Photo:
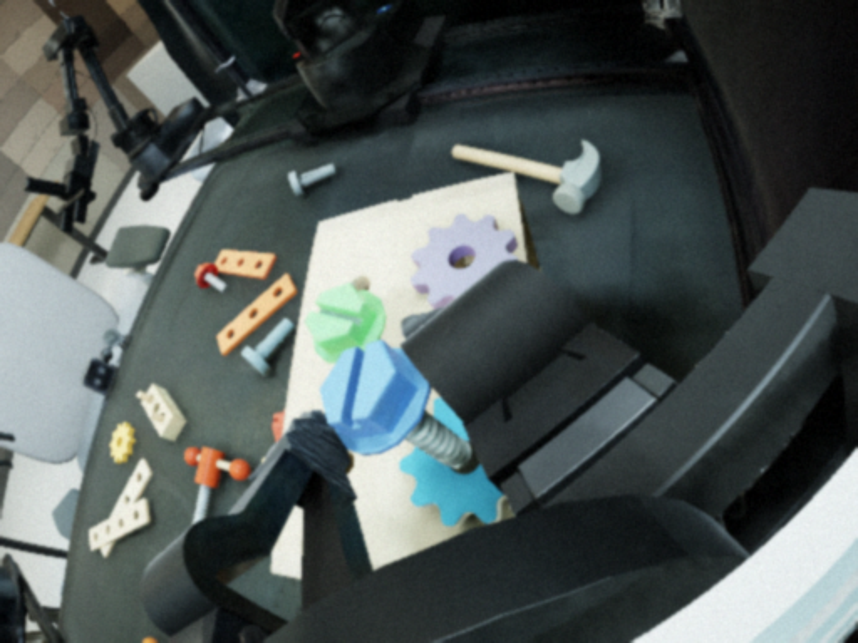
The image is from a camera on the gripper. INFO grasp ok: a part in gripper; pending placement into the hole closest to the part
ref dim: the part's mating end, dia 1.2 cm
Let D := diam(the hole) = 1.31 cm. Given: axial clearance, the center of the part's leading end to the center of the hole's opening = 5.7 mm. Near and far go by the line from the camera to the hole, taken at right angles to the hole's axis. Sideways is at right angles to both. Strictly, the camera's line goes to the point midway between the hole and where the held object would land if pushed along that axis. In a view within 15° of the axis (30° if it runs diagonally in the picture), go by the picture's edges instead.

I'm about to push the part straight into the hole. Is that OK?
No. Tilt the part's back end 4 degrees down in the image and 15 degrees closer to the camera, pivoting on its leading end. Then push it straight in.
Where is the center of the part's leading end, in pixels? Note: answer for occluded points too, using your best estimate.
(459, 454)
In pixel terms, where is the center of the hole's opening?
(464, 457)
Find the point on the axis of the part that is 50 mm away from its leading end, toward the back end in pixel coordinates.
(376, 395)
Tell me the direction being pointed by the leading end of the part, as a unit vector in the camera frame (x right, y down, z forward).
[0.52, 0.56, 0.65]
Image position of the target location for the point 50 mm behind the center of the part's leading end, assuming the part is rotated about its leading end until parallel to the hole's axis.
(403, 423)
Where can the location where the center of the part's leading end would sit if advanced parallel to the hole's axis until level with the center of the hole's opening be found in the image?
(464, 457)
